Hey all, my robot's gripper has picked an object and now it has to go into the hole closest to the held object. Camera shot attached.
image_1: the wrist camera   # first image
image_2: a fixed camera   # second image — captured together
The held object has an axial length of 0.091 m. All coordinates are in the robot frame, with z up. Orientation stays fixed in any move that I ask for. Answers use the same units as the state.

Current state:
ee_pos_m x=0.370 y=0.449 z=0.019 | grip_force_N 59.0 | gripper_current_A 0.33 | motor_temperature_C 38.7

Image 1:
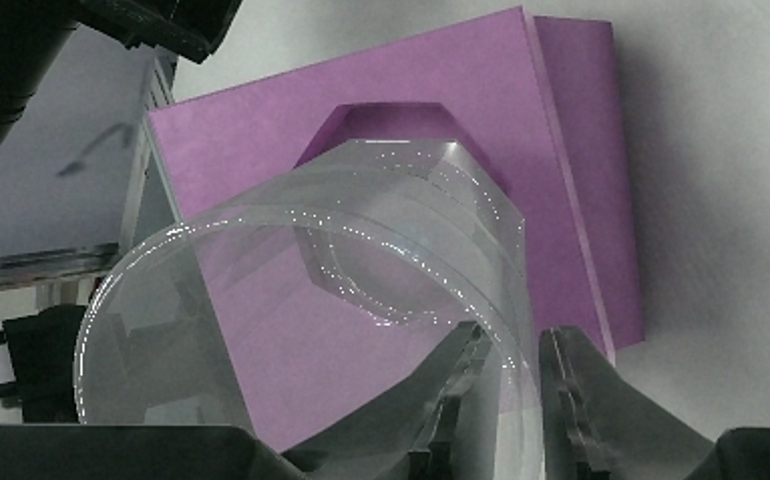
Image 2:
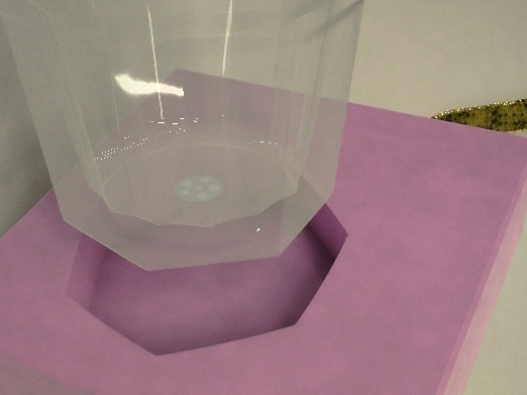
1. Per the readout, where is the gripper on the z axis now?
0.019

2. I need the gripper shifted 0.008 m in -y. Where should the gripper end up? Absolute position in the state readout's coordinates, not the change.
x=0.370 y=0.441 z=0.019
